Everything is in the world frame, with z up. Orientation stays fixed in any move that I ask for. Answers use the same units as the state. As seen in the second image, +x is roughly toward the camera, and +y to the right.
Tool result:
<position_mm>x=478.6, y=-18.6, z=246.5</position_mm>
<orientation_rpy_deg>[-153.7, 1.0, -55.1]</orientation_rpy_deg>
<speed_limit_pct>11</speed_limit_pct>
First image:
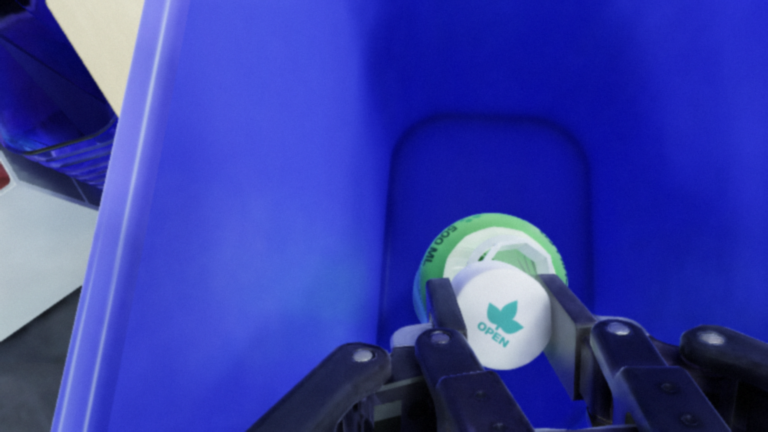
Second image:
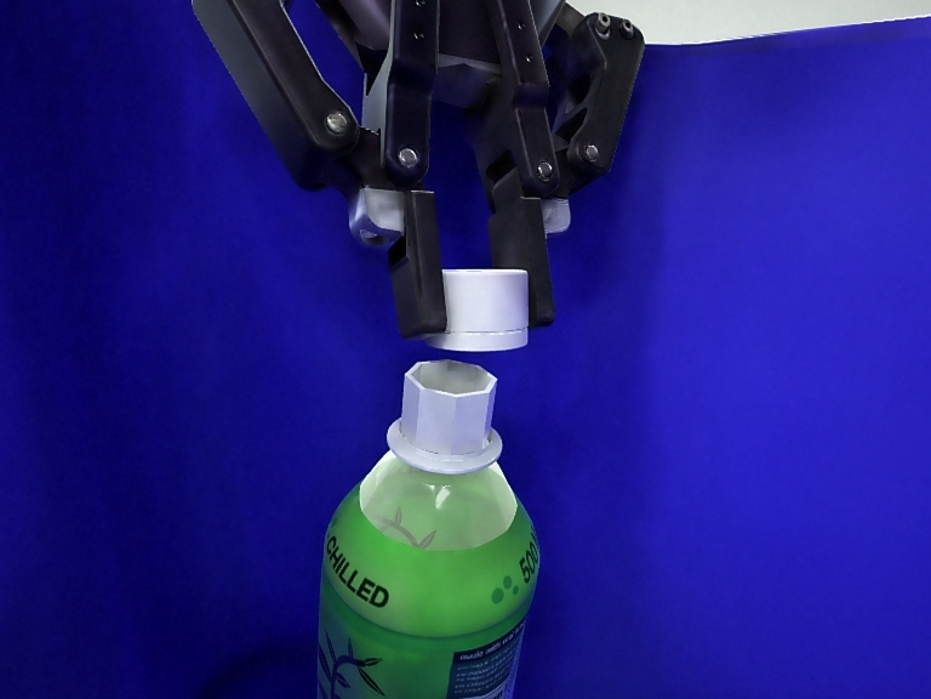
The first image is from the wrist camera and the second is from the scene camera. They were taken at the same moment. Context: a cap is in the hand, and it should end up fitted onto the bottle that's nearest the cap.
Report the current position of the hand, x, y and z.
x=478.6, y=-18.6, z=246.5

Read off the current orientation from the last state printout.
[-153.7, 1.0, -55.1]
